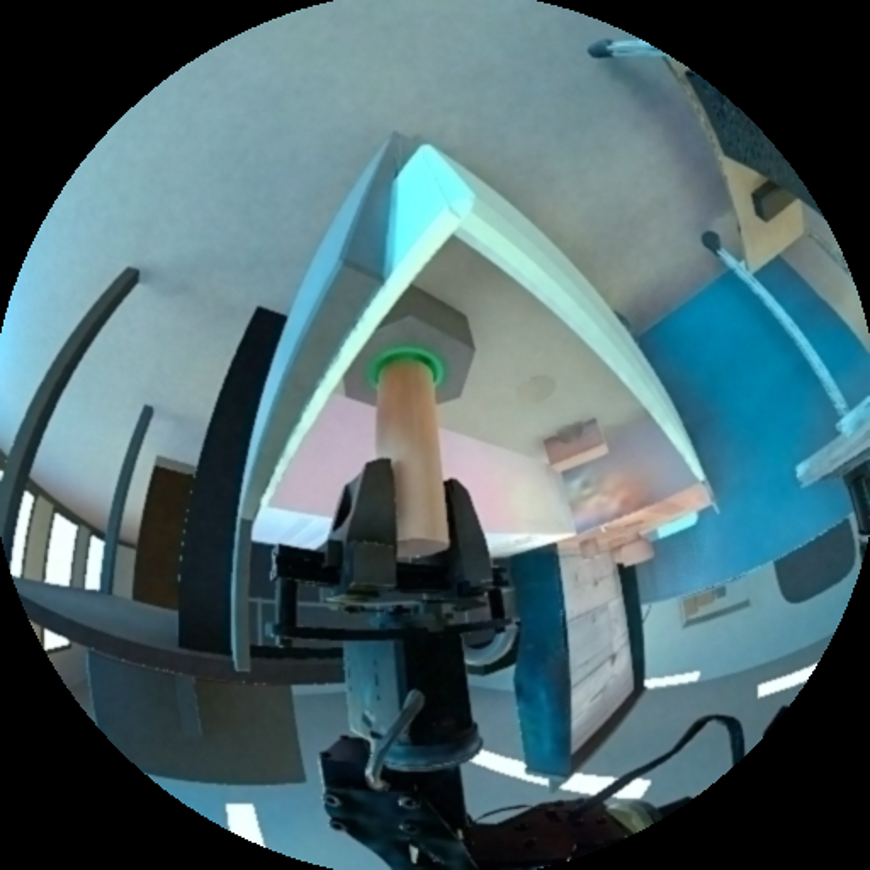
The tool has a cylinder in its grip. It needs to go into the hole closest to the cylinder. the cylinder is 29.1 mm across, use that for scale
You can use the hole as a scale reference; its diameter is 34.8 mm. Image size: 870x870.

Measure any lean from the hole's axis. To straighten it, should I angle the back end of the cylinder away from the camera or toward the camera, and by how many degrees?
Away from the camera, 4 degrees
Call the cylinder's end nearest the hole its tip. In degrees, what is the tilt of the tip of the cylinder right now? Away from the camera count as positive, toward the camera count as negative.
+4°
